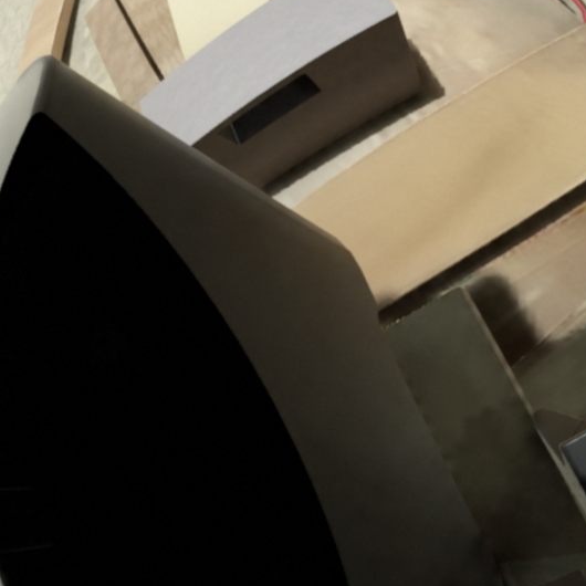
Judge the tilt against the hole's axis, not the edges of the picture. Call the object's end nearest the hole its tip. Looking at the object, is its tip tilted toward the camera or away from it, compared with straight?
away

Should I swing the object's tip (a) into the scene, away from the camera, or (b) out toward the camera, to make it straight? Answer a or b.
b

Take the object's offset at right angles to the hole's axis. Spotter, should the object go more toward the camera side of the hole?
No

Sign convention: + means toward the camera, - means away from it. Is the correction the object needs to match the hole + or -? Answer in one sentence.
The correction is -.

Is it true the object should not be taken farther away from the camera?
No

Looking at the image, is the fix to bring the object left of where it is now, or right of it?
The fix is to bring it left.

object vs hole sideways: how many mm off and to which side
11.3 mm, right
